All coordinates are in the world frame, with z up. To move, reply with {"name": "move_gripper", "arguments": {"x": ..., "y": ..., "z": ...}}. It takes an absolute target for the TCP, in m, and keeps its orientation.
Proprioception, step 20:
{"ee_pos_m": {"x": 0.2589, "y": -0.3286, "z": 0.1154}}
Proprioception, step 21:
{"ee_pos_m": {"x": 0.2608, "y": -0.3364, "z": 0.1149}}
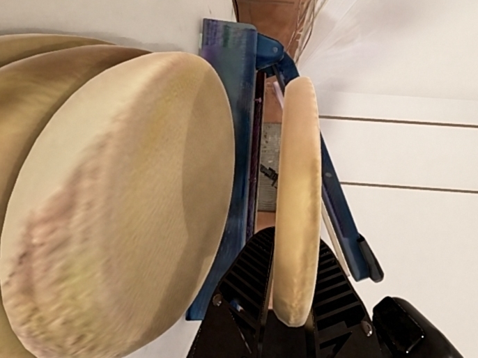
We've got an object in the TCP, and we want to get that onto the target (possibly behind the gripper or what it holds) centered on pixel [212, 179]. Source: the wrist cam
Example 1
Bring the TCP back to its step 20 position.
{"name": "move_gripper", "arguments": {"x": 0.2589, "y": -0.3286, "z": 0.1154}}
